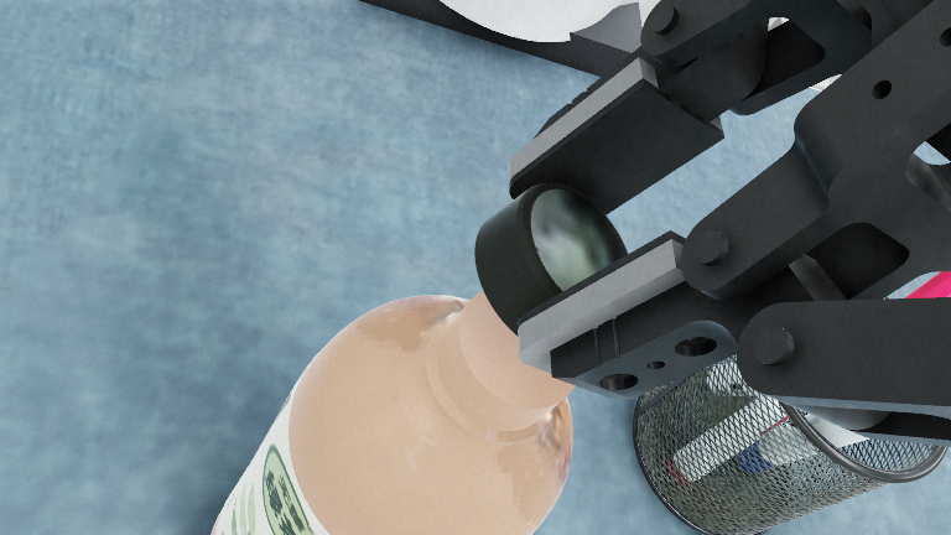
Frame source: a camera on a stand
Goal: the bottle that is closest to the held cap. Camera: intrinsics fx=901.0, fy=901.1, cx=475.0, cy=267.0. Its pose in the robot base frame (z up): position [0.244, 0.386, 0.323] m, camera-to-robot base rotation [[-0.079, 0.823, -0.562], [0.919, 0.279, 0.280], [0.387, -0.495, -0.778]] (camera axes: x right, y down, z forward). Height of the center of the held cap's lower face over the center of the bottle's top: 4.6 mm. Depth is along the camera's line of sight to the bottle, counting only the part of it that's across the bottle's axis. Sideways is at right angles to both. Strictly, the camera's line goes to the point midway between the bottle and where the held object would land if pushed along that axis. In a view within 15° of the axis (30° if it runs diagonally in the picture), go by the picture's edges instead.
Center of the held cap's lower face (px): (530, 282)
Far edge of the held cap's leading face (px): (562, 247)
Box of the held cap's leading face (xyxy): [471, 214, 586, 355]
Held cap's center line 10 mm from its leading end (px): (566, 261)
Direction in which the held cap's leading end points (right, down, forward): [-0.62, 0.42, 0.66]
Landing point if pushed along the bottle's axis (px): (521, 293)

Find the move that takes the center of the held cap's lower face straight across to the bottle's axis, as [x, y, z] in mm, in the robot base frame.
[11.3, 0.9, 0.0]

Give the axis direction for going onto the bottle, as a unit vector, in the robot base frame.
[0.00, 0.00, -1.00]

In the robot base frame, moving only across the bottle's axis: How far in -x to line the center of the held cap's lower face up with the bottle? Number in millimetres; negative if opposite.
-11

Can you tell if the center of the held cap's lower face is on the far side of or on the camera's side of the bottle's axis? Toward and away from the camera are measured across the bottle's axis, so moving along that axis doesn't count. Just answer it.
Far side

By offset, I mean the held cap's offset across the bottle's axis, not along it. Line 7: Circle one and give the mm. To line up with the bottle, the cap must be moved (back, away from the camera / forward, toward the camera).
Forward, toward the camera, 9 mm
